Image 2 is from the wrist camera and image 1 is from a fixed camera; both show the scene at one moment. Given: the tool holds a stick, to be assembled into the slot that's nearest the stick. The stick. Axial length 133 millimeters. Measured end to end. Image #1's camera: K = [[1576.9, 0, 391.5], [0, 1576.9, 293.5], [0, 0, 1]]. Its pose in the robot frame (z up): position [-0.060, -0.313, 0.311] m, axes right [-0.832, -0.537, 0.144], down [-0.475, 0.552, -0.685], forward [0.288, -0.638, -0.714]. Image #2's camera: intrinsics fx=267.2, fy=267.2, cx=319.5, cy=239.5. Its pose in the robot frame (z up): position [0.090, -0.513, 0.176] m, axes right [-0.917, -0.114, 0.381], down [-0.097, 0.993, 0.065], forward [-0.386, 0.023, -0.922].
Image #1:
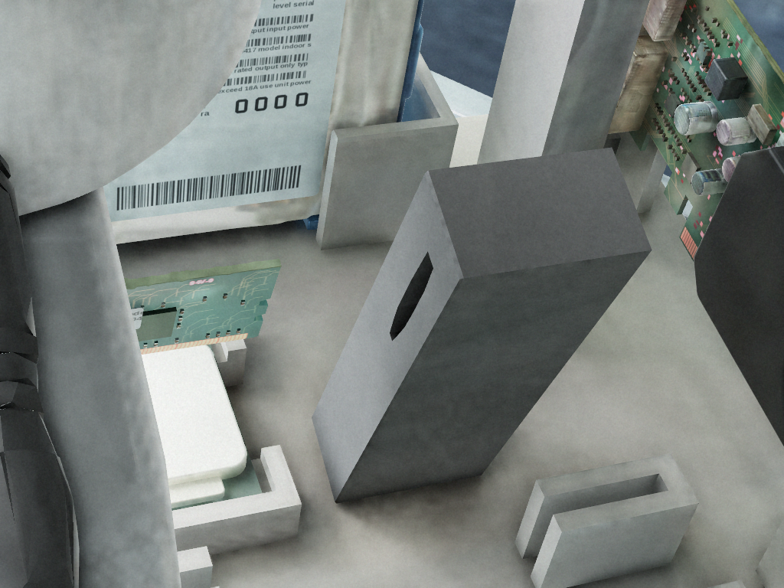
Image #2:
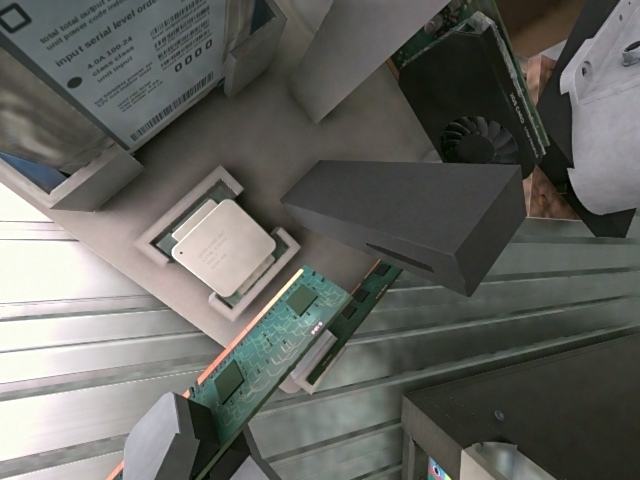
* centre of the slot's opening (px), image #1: [409, 300]
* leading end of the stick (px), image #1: [268, 299]
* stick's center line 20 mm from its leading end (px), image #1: [167, 314]
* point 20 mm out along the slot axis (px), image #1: [310, 315]
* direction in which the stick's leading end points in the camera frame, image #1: [0.94, -0.14, 0.31]
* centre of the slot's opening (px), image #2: [395, 255]
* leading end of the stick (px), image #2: [326, 278]
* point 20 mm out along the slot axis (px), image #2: [363, 295]
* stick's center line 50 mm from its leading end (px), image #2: [227, 390]
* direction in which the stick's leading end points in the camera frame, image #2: [0.67, -0.71, 0.22]
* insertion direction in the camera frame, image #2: [0.66, -0.72, 0.22]
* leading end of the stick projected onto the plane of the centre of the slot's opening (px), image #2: [365, 232]
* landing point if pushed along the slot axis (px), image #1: [384, 282]

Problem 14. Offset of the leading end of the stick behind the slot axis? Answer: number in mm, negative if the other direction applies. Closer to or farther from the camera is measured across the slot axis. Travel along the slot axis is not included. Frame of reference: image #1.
13.7

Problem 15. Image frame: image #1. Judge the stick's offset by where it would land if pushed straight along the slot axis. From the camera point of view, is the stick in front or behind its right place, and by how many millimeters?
Behind, 13.7 mm

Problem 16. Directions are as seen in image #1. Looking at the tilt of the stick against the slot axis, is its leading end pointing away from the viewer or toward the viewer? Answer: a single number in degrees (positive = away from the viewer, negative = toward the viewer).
-1
